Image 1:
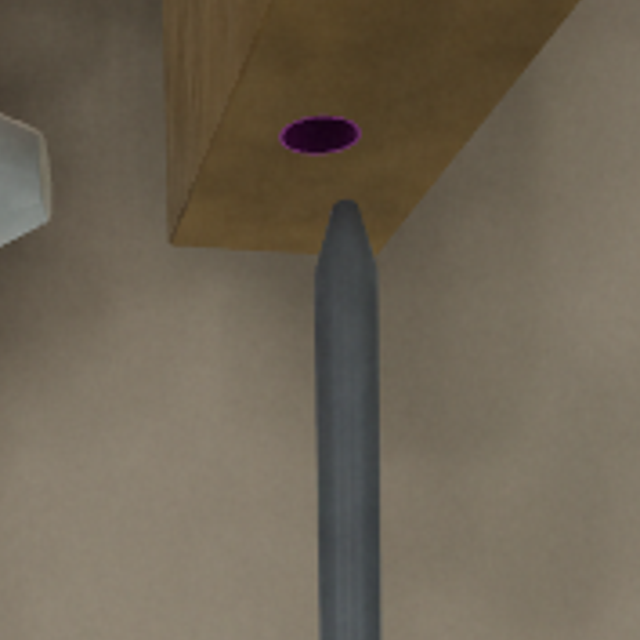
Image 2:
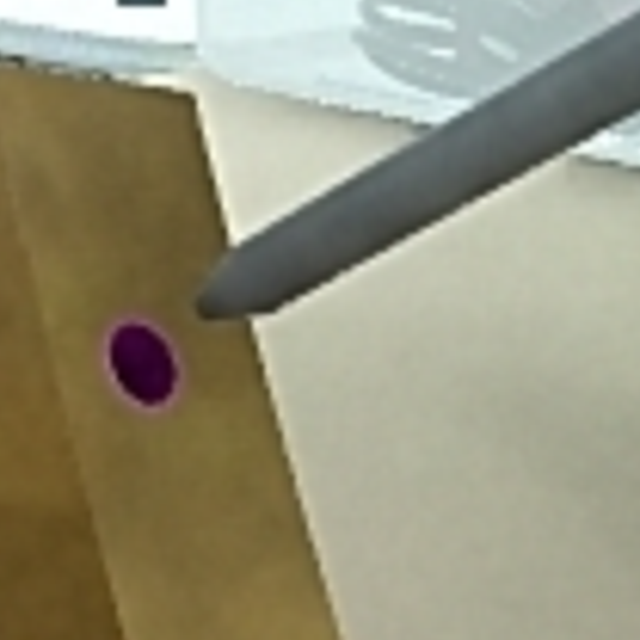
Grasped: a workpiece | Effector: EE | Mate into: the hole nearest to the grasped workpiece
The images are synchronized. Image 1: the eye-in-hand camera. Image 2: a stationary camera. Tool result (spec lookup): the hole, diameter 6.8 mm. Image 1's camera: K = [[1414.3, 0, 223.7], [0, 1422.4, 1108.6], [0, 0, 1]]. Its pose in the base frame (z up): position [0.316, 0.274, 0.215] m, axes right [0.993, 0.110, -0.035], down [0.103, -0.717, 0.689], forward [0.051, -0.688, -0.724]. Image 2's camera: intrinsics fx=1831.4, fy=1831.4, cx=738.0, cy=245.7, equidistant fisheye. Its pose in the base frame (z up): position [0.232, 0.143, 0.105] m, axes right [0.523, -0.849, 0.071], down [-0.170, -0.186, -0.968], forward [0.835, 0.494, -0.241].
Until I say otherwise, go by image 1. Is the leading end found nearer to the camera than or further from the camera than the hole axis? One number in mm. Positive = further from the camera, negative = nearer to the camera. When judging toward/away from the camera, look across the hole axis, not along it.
-1.7
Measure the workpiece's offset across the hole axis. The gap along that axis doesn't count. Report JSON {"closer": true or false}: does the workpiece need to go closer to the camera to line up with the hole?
{"closer": false}
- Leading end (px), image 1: (345, 202)
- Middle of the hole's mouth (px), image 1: (320, 135)
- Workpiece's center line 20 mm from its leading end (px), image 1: (348, 438)
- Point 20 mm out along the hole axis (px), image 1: (321, 373)
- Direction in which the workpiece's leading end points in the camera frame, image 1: [-0.03, -0.98, -0.18]
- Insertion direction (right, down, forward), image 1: [-0.02, -0.98, -0.20]
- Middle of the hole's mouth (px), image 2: (143, 363)
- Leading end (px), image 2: (202, 309)
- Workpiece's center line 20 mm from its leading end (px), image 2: (384, 204)
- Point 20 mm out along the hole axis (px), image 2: (316, 269)
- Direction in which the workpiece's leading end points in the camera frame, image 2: [-0.81, 0.40, 0.42]
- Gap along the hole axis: 6.3 mm
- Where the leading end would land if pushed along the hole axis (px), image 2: (152, 337)
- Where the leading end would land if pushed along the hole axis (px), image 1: (345, 125)
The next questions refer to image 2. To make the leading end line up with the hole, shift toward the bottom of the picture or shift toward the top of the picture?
Down
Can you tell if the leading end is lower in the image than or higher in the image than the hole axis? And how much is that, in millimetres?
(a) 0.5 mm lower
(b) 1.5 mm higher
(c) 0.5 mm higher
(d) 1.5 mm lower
b
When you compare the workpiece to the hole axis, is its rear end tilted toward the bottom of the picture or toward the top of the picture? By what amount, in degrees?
Up, 1°
